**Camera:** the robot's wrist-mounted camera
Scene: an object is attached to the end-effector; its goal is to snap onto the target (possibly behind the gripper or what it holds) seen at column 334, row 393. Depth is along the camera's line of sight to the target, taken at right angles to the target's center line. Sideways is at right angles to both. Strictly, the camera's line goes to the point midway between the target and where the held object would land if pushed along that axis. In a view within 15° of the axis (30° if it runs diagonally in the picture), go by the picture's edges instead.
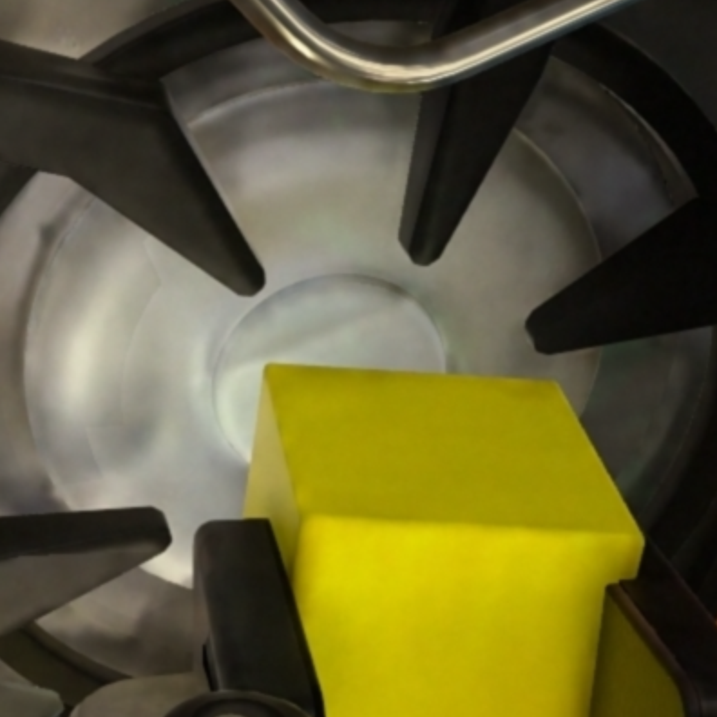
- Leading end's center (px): (388, 496)
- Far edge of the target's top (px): (376, 475)
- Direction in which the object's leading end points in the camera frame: [0.00, -0.43, 0.90]
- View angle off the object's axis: 32.8°
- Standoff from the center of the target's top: 47 mm
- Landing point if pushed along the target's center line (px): (280, 282)
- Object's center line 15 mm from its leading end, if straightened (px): (433, 586)

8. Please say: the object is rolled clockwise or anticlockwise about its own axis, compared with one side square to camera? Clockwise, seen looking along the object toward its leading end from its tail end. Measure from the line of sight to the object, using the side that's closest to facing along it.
Clockwise

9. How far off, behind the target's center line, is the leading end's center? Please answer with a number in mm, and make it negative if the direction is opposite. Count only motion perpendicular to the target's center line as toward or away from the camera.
-19

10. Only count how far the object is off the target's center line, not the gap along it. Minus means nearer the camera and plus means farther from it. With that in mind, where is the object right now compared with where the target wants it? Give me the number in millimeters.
-19 mm

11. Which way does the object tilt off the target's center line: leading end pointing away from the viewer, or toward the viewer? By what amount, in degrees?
5.9° away

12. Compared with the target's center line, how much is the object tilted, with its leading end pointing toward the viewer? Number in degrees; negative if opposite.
-5.9
